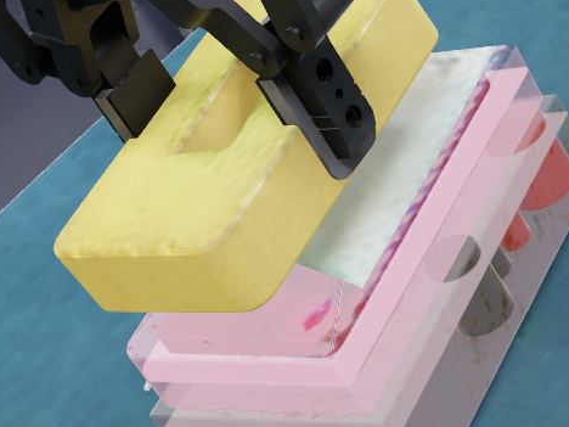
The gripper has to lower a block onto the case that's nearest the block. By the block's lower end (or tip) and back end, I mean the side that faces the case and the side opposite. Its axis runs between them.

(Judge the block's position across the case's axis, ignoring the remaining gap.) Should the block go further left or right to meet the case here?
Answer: right
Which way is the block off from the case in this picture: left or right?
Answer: left
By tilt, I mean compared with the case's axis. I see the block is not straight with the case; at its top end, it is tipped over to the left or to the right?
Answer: It is tipped to the left.
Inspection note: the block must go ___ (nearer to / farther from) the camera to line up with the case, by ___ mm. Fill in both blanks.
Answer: Nearer to, 2.6 mm
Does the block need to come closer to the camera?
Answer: Yes.
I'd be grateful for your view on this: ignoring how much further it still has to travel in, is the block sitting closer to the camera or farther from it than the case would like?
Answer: farther
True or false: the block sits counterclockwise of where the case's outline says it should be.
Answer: False.
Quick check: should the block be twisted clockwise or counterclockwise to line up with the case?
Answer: counterclockwise
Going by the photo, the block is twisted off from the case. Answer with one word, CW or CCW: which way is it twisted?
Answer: CW
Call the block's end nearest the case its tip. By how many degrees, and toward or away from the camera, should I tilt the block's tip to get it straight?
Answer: 2 degrees, away from the camera.
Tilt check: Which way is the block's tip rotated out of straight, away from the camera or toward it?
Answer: The tip is rotated 2° toward the camera.
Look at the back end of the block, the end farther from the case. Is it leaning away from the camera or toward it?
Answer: Away
